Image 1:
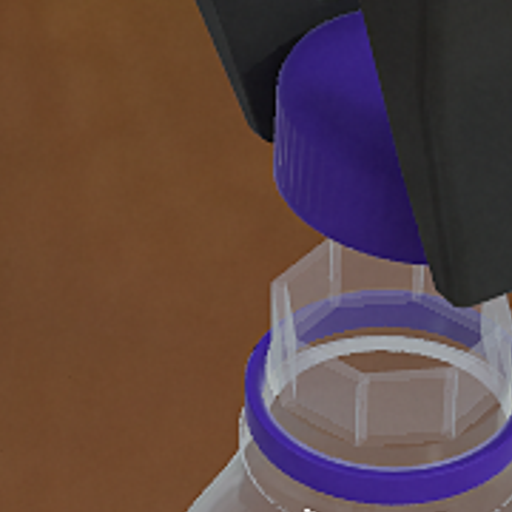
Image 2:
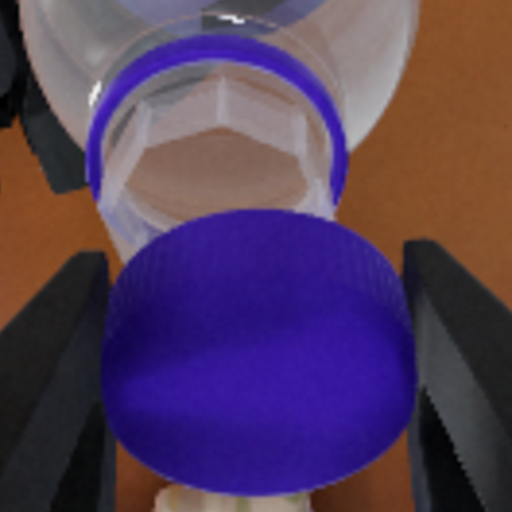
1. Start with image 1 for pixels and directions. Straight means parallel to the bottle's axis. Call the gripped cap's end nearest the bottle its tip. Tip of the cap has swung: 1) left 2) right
1
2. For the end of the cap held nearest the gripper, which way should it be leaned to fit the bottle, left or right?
left
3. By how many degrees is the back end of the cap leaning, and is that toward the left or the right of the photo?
4°, toward the right.
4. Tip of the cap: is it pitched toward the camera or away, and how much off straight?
Toward, 3°
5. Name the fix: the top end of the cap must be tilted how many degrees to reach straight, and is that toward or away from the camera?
3 degrees toward the camera
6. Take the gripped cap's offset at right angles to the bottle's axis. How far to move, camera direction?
6.7 mm toward the camera.
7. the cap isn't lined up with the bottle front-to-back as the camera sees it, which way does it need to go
forward, toward the camera
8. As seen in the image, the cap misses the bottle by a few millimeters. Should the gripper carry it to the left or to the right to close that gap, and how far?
To the left, 2.4 mm
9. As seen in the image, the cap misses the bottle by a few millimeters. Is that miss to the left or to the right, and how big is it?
To the right, 2.4 mm
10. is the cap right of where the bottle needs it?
yes
